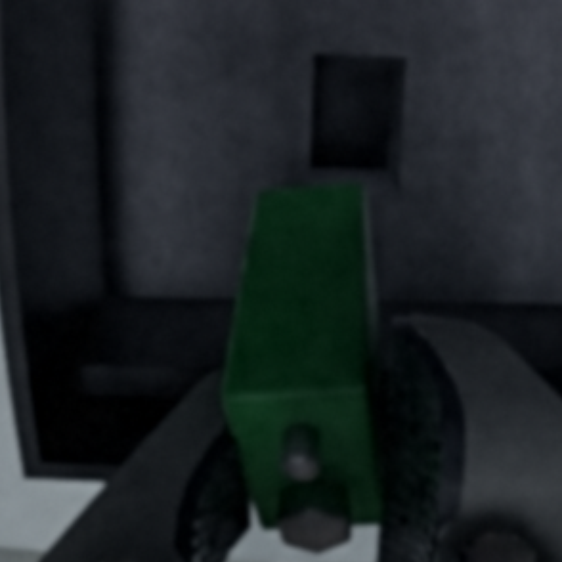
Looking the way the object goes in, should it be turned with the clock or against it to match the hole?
With it

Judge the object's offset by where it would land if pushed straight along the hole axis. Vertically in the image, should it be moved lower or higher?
Higher

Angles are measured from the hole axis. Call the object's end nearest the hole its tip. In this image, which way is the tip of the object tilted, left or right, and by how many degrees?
Right, 3.9 degrees

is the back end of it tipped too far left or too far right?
left

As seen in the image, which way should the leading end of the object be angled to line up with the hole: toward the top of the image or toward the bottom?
bottom

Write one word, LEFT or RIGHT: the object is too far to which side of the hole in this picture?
LEFT

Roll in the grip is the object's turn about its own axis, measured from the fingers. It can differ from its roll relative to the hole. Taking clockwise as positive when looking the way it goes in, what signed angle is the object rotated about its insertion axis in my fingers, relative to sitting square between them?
-6.6°
